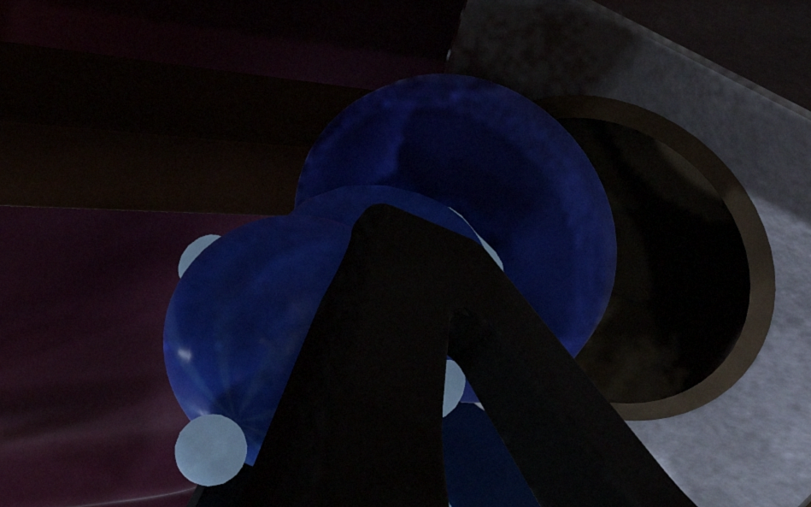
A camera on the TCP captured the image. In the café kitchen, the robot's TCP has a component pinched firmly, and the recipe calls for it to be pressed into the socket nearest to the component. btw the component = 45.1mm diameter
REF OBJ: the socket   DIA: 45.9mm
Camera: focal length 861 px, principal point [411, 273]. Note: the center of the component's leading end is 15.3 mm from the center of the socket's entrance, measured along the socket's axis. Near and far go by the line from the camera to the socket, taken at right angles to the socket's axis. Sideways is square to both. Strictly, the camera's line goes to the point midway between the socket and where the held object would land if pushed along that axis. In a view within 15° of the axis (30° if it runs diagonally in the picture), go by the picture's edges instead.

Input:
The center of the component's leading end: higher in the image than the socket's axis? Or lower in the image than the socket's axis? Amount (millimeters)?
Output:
higher, 16.0 mm
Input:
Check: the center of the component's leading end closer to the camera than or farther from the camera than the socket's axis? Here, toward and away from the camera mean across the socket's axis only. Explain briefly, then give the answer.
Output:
Leading end at [454, 238], socket at [587, 269]
Gap along the axis ≈ 15.3 mm
Pushed straight in, it lands at [504, 199]
Its miss has a component of 11.8 px farther from the camera
Scale that way ≈ 5.6 px/mm
Offset = 11.8 / 5.6 = 2.1 mm
So: farther
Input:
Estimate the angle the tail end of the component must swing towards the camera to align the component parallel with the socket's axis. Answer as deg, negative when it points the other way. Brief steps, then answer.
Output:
If it were straight, the component would be seen about 39° from end-on
It's seen about 31° from end-on
Its tail end leans 39 - 31 = 8° closer to the camera, so its leading end points farther from the camera
So: -8
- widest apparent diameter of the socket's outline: 317 px
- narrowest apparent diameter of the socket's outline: 263 px
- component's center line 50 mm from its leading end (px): [230, 424]
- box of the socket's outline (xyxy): [453, 117, 750, 403]
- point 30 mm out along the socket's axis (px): [493, 372]
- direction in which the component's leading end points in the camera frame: [0.44, -0.37, 0.82]
